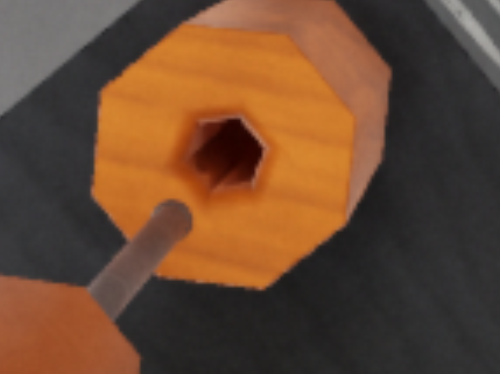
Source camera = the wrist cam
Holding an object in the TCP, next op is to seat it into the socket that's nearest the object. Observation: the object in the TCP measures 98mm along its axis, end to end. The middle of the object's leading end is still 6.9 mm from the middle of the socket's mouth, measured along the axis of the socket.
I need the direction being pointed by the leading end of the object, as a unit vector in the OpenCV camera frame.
[0.20, -0.19, 0.96]
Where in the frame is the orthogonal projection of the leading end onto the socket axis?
(211, 167)
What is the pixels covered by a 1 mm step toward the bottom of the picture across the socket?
11.6
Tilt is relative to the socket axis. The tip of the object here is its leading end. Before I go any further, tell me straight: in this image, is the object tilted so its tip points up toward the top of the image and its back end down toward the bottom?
Yes
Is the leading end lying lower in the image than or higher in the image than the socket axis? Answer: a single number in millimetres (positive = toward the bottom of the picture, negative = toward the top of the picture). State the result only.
4.1
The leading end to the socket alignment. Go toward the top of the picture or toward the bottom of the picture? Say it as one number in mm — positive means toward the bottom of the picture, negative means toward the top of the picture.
-4.1
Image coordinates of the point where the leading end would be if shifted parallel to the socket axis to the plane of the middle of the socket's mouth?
(187, 204)
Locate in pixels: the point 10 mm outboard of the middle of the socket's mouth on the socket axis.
(206, 172)
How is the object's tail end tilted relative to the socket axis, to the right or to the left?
Left
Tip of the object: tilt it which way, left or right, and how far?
3° to the left
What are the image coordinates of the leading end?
(176, 216)
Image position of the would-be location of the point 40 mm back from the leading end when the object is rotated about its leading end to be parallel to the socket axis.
(91, 302)
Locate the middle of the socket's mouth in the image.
(222, 156)
